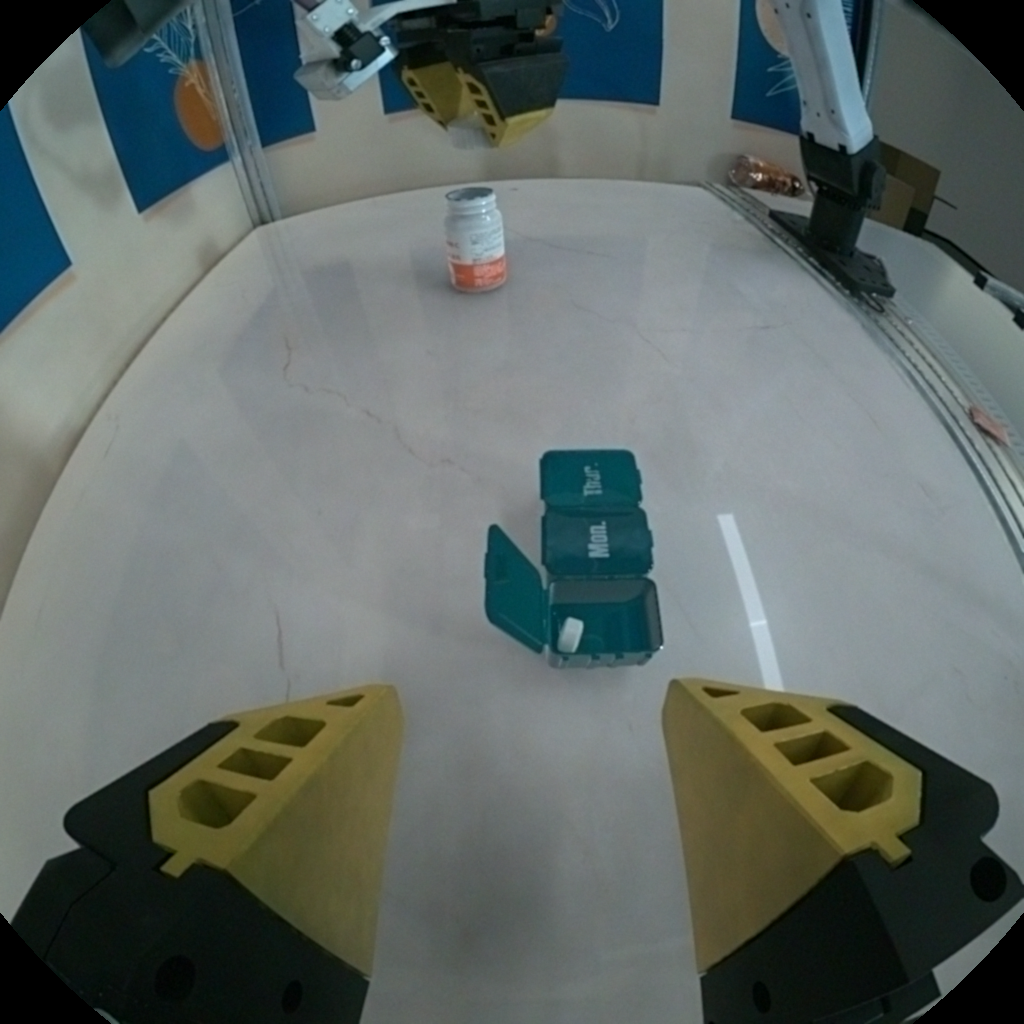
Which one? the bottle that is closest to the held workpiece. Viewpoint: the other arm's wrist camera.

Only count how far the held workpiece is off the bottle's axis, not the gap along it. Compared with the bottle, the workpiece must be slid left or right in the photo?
Left
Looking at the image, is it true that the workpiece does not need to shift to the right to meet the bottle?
Yes
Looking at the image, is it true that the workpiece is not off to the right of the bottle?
No
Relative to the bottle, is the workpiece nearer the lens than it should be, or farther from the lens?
Nearer
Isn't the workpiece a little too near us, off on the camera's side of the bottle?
Yes
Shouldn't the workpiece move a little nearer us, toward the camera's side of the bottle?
No
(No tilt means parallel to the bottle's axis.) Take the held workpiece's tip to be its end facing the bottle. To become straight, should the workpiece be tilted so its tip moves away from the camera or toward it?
It should be tilted so its tip moves toward the camera.
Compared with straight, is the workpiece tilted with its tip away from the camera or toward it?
It's tilted with its tip away from the camera.
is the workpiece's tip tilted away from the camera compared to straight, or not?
yes
